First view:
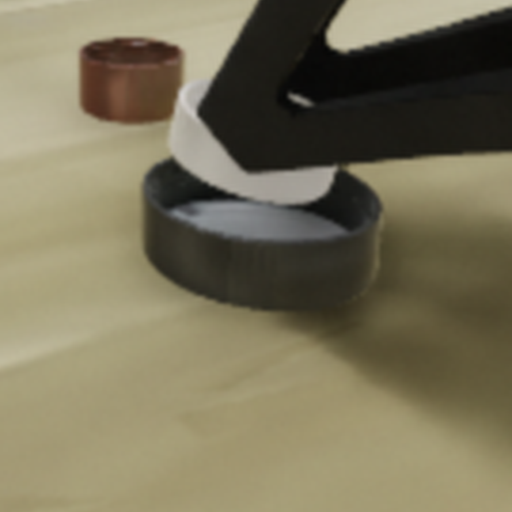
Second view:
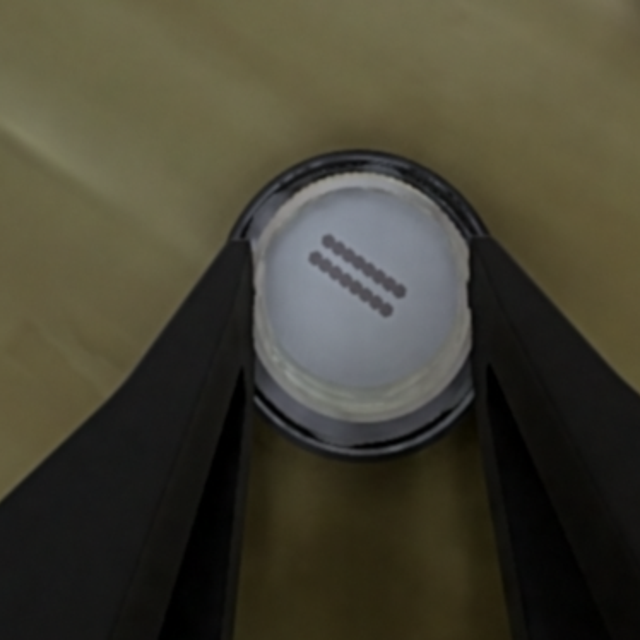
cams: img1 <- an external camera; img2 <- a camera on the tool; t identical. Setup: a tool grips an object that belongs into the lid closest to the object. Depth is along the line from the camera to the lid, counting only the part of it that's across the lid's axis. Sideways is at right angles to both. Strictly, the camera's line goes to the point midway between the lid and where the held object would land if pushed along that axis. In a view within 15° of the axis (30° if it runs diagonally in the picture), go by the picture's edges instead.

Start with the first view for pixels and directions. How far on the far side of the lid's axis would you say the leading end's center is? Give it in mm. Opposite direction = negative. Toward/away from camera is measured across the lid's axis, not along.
0
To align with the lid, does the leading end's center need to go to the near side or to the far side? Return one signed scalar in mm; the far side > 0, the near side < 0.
0
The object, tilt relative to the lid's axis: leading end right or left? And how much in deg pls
left, 12°
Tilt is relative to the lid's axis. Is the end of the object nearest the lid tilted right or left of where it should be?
left
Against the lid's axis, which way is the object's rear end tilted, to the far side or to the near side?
near side
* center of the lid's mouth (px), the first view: (256, 189)
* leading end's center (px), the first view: (246, 162)
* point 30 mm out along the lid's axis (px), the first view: (262, 42)
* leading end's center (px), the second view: (359, 280)
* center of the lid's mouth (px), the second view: (360, 296)
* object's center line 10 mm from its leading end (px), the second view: (361, 296)
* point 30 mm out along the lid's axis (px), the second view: (365, 294)
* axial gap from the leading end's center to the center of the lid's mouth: 5 mm
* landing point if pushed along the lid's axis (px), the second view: (359, 281)
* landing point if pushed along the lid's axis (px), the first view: (245, 187)
